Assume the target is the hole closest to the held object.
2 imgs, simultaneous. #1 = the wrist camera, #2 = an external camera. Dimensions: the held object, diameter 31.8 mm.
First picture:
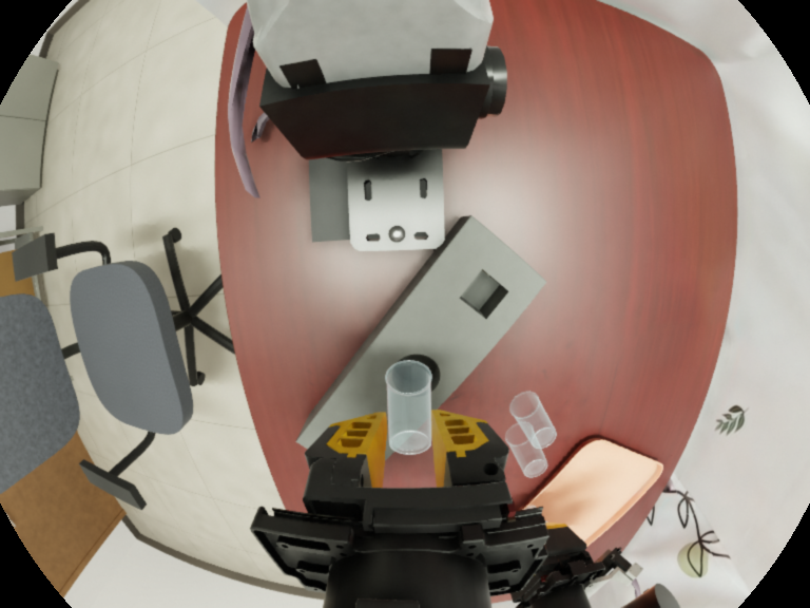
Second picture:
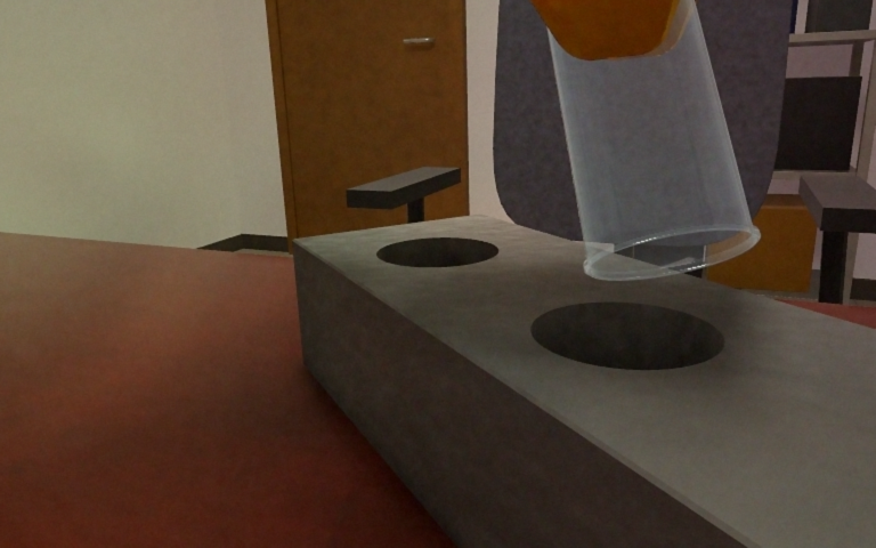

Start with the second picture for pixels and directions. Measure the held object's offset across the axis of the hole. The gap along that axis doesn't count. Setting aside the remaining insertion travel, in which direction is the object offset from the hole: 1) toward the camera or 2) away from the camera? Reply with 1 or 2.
2
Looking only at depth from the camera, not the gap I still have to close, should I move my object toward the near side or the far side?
Toward the near side.
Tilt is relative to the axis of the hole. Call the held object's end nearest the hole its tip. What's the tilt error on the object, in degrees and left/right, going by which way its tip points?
15° right
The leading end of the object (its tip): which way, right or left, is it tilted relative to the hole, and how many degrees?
Right, 15°
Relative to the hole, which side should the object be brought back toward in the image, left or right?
Left
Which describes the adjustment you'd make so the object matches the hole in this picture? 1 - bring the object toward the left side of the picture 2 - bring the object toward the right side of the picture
1
